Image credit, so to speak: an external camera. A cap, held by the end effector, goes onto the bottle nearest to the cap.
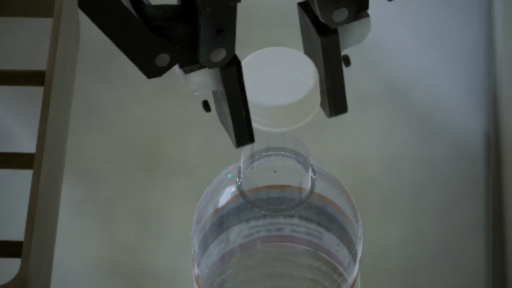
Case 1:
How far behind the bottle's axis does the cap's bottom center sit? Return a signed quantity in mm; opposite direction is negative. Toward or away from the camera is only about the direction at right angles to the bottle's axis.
0.3

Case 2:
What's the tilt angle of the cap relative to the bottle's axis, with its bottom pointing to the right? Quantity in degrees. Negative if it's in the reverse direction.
1

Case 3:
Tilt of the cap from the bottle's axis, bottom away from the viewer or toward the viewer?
Toward
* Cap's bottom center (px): x=277, y=100
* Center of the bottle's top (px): x=276, y=177
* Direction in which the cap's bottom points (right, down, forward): [0.03, 0.65, 0.76]
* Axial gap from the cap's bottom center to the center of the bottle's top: 43.4 mm
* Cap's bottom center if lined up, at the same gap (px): x=275, y=101
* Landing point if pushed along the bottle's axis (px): x=278, y=176
